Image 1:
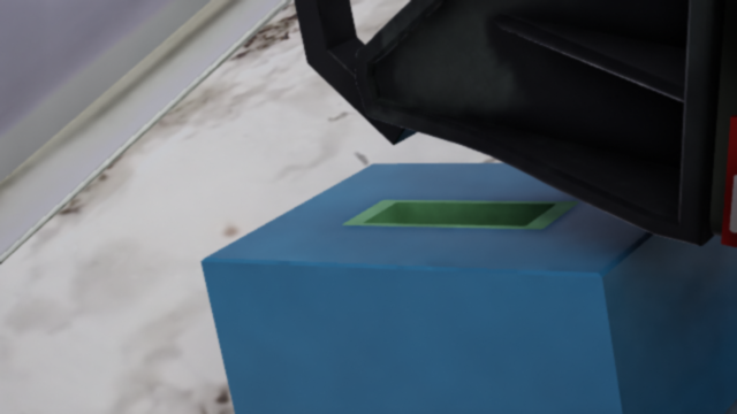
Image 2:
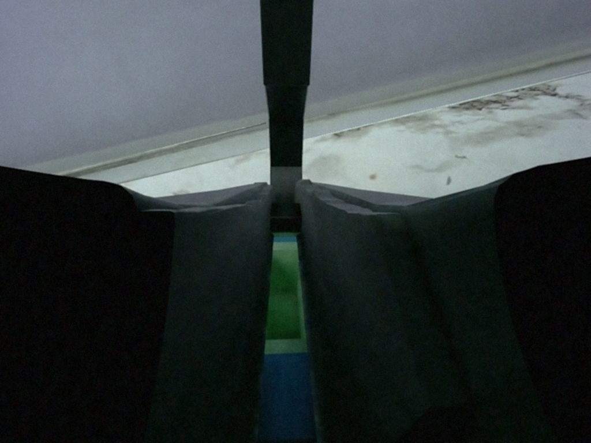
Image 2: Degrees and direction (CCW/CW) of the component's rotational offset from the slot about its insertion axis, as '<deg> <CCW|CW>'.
2 CW
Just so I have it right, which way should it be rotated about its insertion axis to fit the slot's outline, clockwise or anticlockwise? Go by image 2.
Anticlockwise
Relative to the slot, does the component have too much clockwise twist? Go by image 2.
Yes.
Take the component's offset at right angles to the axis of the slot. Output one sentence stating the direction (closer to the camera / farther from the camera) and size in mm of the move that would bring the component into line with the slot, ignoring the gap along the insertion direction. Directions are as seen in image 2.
Move it 9 mm closer to the camera.
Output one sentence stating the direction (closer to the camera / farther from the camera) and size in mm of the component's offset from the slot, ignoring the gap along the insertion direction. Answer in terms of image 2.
The component is 9 mm farther from the camera.
